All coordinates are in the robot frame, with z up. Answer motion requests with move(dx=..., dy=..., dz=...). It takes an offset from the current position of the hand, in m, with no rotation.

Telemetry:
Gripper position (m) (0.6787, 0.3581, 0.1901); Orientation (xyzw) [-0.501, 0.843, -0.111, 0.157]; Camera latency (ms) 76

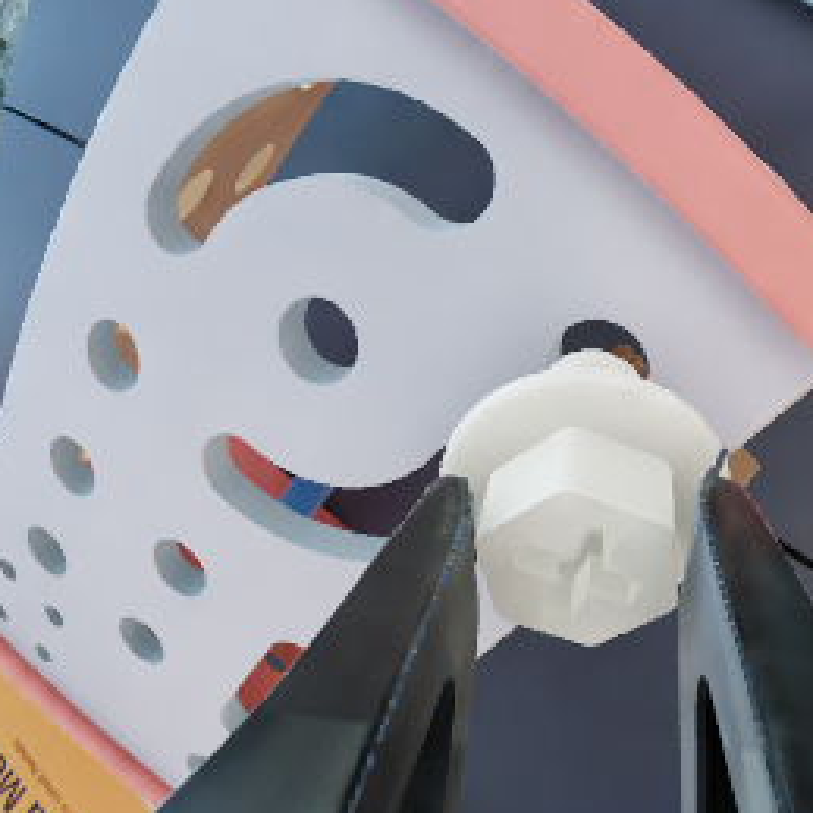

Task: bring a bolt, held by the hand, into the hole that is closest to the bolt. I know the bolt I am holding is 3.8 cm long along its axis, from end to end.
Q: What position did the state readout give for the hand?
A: (0.6787, 0.3581, 0.1901)
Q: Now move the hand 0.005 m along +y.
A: move(dx=0.0000, dy=0.0050, dz=0.0000)
